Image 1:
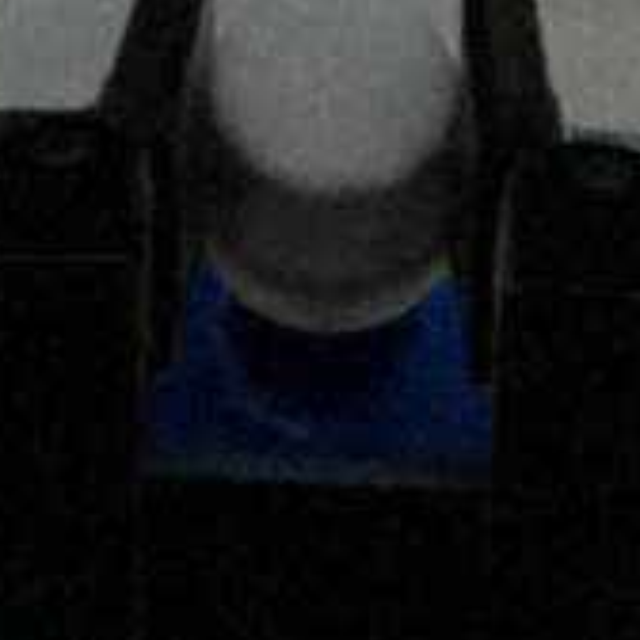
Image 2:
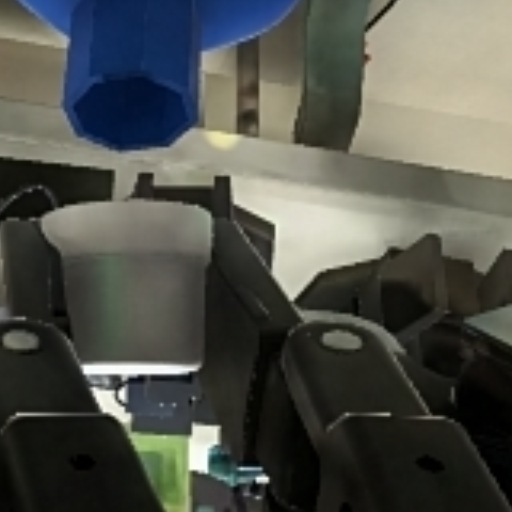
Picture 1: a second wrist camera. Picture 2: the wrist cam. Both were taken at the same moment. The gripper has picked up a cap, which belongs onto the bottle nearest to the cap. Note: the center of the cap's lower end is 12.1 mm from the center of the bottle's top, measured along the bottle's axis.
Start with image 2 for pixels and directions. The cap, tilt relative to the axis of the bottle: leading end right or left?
Left
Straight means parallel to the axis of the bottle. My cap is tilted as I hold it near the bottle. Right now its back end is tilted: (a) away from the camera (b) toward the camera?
a
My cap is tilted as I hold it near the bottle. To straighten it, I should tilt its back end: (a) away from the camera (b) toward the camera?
b
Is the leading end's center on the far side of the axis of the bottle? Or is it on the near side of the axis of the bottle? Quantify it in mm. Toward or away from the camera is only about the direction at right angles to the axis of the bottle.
Far side, 10.2 mm
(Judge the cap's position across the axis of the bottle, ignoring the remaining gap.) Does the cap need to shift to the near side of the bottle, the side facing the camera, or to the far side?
near
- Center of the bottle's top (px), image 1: [322, 325]
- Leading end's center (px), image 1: [328, 204]
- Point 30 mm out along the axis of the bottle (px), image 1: [371, 302]
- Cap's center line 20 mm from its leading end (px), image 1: [332, 97]
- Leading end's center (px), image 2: [124, 218]
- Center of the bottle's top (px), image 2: [130, 112]
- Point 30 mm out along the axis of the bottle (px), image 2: [118, 288]
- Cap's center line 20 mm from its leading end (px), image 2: [127, 350]
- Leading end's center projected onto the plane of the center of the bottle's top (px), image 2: [128, 152]
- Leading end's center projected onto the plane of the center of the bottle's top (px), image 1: [311, 219]
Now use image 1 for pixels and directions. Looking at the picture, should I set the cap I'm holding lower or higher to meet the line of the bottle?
lower
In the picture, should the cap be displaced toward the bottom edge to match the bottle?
Yes
